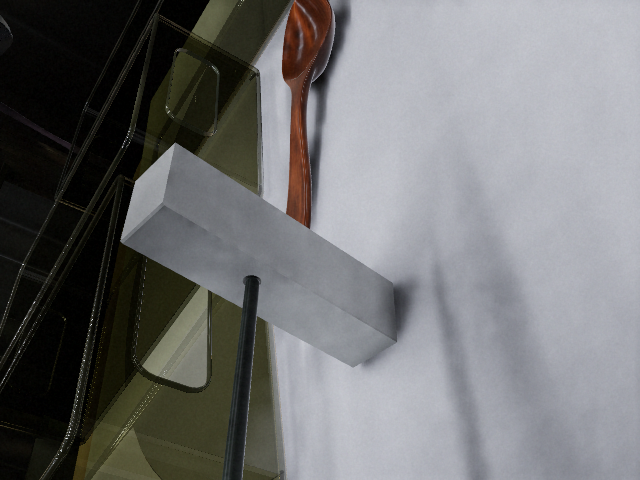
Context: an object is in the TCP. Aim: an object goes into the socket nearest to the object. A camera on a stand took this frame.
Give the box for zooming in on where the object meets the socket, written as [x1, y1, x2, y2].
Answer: [180, 210, 310, 340]
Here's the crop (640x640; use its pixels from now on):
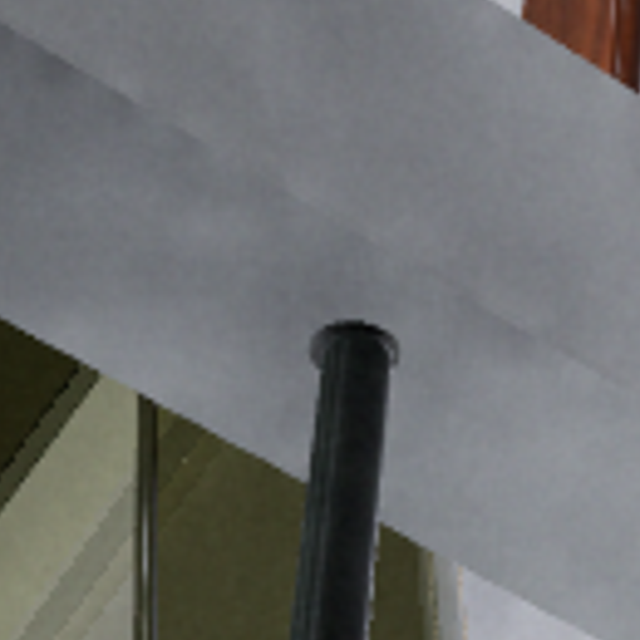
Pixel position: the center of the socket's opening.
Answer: (354, 351)
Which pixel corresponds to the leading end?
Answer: (359, 343)
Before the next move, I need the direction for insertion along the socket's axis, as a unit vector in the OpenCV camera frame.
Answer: [0.00, -0.73, 0.68]
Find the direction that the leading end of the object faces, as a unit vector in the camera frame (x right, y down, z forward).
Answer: [0.02, -0.73, 0.68]
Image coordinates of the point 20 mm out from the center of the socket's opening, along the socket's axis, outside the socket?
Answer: (330, 636)
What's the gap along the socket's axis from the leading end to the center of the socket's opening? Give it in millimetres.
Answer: 3.6 mm
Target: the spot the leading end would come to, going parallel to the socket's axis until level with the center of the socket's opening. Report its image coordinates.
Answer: (363, 295)
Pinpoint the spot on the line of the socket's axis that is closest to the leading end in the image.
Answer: (350, 399)
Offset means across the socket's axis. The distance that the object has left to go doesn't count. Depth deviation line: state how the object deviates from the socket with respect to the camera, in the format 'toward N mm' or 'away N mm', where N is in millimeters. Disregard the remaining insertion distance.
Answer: toward 5.0 mm
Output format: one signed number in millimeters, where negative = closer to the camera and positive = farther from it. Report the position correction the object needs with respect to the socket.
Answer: 5.0
